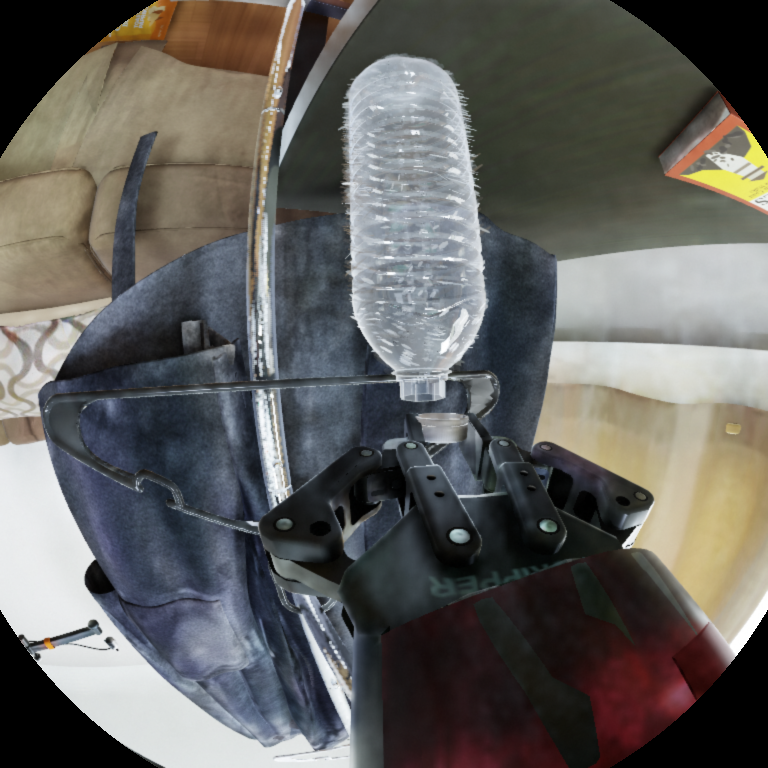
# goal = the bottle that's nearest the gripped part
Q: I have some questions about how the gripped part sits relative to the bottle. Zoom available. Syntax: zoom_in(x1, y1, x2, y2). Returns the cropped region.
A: zoom_in(360, 370, 480, 490)
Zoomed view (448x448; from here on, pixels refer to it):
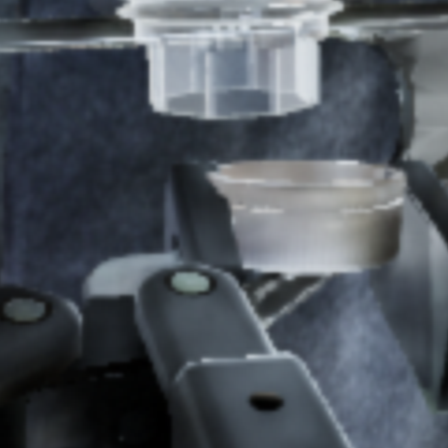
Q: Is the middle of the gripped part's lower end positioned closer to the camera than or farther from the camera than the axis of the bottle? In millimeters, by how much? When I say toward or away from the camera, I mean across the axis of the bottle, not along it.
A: Can't tell exactly from this view: probably between 2.0 mm farther and 14.0 mm farther. I'd look again from closer, or from another side.
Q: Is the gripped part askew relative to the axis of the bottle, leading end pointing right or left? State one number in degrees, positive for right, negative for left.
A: 1
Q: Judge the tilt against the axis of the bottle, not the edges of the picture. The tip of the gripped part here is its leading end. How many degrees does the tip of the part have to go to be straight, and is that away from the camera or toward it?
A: 6°, toward the camera
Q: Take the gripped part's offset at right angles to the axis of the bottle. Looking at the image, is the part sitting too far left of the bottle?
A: No
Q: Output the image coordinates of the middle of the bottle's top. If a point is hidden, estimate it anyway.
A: [232, 101]
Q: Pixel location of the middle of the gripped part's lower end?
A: [305, 172]
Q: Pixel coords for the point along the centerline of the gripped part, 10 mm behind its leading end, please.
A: [304, 241]
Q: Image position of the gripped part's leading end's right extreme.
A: [404, 172]
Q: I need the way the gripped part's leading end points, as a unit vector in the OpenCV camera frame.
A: [0.00, -1.00, -0.03]
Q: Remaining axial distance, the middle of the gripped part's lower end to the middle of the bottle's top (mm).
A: 11.8 mm
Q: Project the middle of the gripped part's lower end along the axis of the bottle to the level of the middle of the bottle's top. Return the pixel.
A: [305, 89]
